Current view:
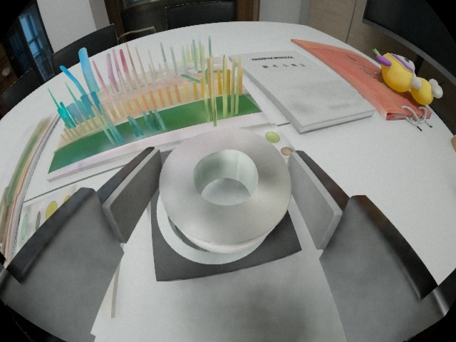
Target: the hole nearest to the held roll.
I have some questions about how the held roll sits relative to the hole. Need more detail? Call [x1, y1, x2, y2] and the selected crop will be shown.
[140, 100, 340, 300]
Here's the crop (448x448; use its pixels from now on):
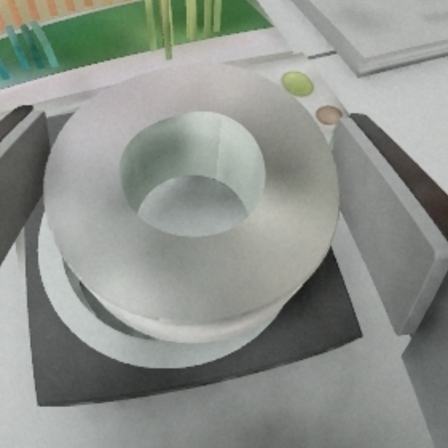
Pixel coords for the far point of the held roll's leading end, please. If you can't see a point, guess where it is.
(178, 129)
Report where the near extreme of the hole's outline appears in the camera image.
(180, 341)
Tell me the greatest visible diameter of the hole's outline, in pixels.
214 px
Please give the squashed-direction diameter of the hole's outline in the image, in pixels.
195 px
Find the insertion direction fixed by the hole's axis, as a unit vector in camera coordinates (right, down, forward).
[0.01, 0.56, 0.83]
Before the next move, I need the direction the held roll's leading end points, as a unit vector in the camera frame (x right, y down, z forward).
[-0.01, 0.55, 0.84]
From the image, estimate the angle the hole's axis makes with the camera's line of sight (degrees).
24°
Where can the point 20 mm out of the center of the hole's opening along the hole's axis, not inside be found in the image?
(159, 202)
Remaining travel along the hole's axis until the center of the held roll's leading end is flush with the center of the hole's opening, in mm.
11.8 mm
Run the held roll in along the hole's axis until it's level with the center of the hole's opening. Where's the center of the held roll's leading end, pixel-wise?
(193, 240)
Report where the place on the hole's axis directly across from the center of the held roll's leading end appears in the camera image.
(162, 215)
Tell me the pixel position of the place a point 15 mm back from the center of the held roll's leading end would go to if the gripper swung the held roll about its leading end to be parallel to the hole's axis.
(191, 198)
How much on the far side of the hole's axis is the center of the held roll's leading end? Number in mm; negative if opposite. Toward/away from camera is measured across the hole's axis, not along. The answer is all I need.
-3.7
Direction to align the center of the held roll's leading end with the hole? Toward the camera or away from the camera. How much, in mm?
away, 3.7 mm
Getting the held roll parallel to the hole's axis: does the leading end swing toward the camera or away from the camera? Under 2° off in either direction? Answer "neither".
neither
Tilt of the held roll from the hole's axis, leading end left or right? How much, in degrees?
left, 1°
